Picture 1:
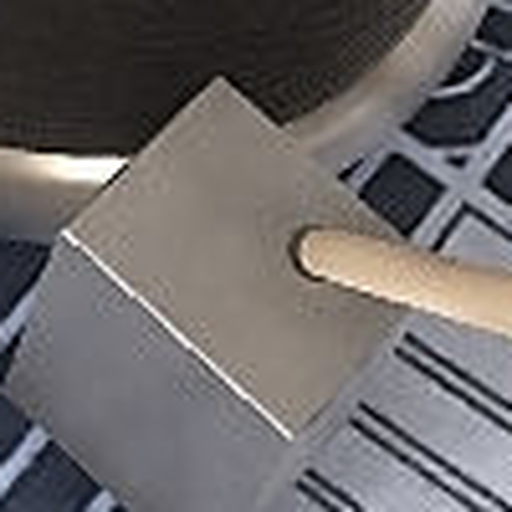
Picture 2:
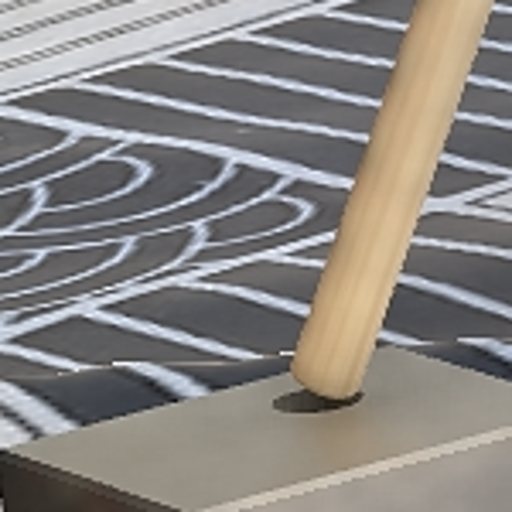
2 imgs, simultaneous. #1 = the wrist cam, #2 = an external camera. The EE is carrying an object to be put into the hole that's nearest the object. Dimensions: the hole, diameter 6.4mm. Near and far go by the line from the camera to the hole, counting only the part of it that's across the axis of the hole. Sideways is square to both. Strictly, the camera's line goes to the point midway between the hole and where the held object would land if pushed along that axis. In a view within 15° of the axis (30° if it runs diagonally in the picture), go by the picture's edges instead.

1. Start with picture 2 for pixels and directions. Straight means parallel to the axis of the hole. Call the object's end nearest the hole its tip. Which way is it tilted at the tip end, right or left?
left
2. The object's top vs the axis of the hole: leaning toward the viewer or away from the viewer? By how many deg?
8.4° toward
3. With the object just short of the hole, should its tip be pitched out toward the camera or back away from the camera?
Out toward the camera
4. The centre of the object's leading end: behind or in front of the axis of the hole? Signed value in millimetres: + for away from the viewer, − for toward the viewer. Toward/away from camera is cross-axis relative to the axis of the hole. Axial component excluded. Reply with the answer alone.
0.2
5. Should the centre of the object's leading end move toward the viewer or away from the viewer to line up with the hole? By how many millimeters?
0.2 mm toward
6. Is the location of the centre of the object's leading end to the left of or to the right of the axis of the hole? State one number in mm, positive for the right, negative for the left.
0.4
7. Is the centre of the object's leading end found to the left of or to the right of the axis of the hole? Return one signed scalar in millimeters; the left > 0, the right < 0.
-0.4
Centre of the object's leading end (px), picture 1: (321, 251)
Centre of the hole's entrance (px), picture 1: (317, 252)
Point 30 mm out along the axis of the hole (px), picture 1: (382, 133)
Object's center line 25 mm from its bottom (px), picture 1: (373, 266)
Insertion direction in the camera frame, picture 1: [-0.19, 0.52, 0.83]
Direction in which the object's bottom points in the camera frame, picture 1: [-0.17, 0.11, 0.98]
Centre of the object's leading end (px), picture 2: (322, 385)
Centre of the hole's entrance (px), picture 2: (317, 400)
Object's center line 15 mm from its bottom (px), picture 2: (390, 188)
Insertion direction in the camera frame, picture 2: [0.12, 0.96, 0.25]
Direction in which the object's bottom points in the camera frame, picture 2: [-0.28, 0.88, 0.39]
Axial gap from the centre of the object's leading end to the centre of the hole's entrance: 1.0 mm
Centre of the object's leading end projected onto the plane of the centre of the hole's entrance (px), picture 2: (323, 398)
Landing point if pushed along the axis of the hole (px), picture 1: (320, 255)
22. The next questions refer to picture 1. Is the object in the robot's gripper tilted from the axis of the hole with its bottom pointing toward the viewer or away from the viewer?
Away
